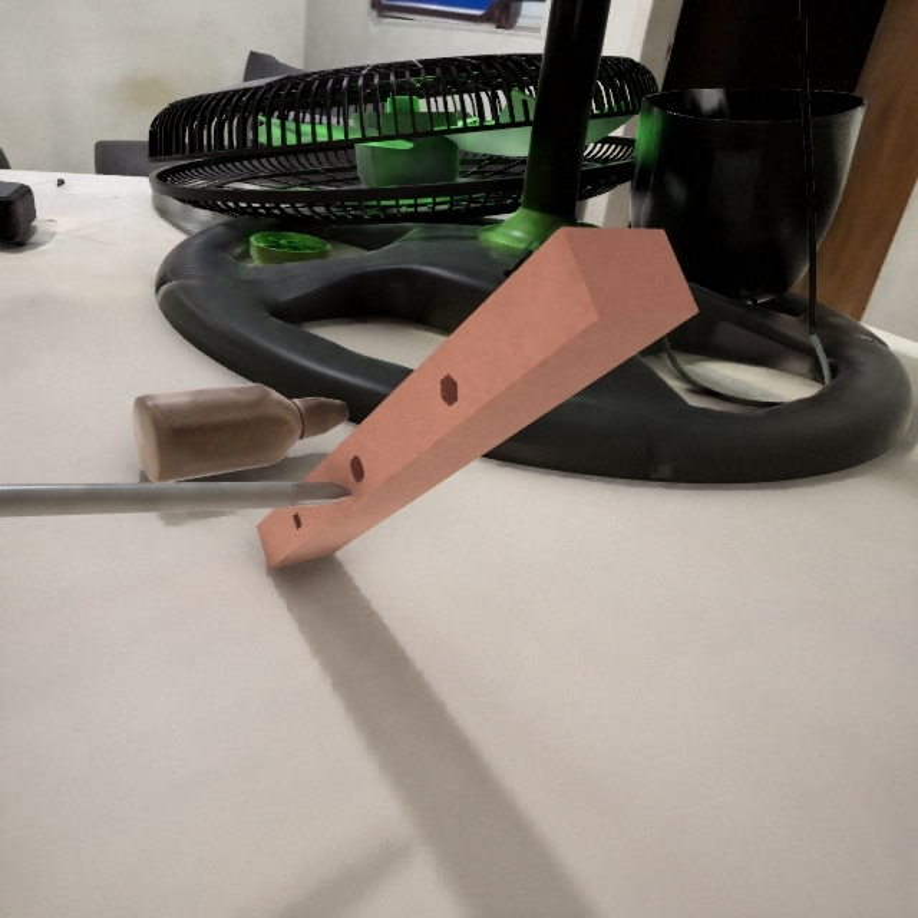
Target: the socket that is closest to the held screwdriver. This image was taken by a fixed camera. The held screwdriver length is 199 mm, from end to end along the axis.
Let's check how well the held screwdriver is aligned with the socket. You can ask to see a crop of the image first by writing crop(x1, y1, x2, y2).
crop(200, 380, 400, 580)
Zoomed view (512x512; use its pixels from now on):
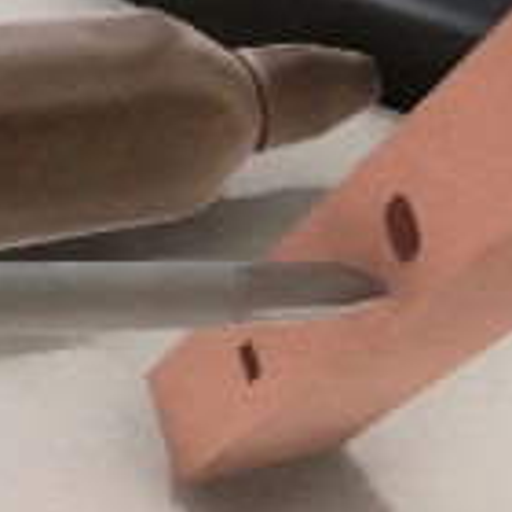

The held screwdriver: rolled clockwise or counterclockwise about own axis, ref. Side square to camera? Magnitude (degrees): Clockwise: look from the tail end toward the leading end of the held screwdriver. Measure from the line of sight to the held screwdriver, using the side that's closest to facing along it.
Hard to tell from this view: somewhere between 7° counterclockwise and 36° counterclockwise. A closer look or another angle would help.

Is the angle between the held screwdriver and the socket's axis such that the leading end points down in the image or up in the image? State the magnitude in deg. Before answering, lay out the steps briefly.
Leading end at (385, 290)
30 mm back along its center line: (59, 297)
If it were straight, that would be at (57, 360)
The difference has a component of 61.6 px up in the image
At about 12.36 px/mm, that's 61.6 / 12.36 = 5.0 mm
Its tail end leans asin(5.0 / 30) = 10° that way, so its leading end points down in the image
Final answer: Down, 10°

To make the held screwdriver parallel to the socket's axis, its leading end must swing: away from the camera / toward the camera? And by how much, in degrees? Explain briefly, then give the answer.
If it were straight, the held screwdriver would be seen about 65° from end-on
It's seen about 60° from end-on
Its tail end leans 65 - 60 = 5° toward the camera, so its leading end points away from the camera
Final answer: Toward, 5°

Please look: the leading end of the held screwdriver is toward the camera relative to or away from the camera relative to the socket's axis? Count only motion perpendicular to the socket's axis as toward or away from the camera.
Away

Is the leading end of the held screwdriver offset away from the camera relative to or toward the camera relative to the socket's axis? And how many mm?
Away, 3.1 mm
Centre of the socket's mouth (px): (402, 228)
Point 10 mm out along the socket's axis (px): (300, 248)
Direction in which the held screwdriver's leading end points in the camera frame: [0.79, 0.01, 0.61]
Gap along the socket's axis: 1.3 mm
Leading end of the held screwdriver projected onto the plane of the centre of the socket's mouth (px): (398, 288)
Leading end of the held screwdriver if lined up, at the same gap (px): (388, 231)
